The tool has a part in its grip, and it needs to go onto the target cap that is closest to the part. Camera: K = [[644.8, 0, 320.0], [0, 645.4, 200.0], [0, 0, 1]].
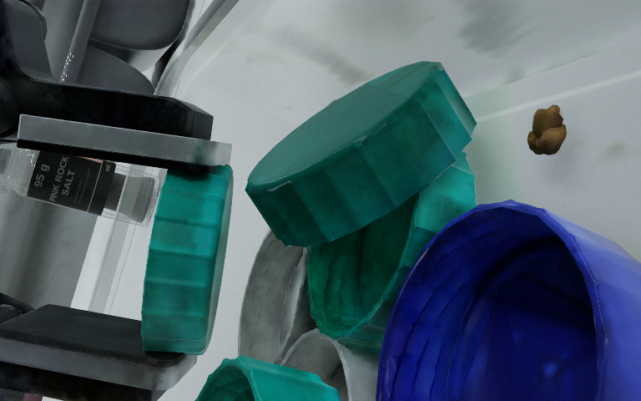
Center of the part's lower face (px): [221, 259]
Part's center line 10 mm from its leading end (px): [173, 253]
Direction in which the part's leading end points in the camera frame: [0.99, 0.14, 0.09]
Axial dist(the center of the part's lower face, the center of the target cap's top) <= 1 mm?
No
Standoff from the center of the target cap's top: 14.9 mm
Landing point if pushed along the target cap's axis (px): [285, 275]
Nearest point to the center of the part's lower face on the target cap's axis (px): [206, 280]
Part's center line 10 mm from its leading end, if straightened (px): [174, 247]
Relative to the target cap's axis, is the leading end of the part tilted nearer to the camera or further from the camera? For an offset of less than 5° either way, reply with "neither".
Nearer
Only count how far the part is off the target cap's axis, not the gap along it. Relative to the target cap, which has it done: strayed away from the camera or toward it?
toward
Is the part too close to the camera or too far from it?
Too close
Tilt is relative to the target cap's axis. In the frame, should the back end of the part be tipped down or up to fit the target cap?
up
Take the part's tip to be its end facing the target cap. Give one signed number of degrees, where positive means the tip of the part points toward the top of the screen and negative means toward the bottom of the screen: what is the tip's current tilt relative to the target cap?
6.5
